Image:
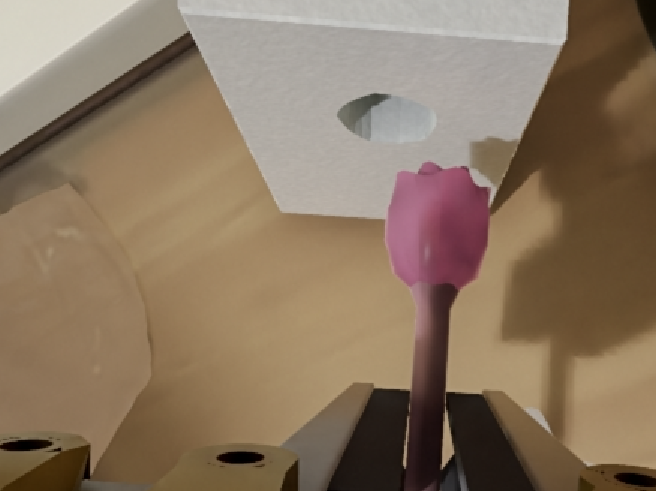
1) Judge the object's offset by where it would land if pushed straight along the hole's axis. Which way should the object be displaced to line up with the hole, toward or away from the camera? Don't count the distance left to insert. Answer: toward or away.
away

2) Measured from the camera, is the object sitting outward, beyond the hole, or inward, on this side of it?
Inward

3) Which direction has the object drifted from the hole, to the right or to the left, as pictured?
It has drifted to the right.
